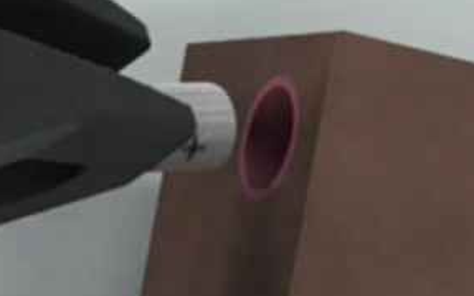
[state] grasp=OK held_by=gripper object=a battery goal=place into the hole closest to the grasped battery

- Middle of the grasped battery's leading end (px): [217, 126]
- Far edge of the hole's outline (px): [247, 132]
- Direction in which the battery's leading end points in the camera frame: [0.80, 0.00, 0.60]
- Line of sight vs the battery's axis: 54°
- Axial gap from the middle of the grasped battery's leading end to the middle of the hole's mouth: 6.9 mm
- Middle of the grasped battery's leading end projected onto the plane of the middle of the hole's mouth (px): [269, 139]
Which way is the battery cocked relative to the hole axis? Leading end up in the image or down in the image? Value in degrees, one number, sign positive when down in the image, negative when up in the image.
-12
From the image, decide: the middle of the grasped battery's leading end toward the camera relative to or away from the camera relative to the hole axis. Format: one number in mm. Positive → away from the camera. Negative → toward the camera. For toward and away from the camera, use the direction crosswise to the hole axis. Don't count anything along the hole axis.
-0.2
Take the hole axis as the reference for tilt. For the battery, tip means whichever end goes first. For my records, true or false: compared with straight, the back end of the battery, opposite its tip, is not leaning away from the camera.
True
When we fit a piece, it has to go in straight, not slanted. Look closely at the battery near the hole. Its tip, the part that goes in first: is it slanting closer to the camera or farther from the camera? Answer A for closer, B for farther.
B
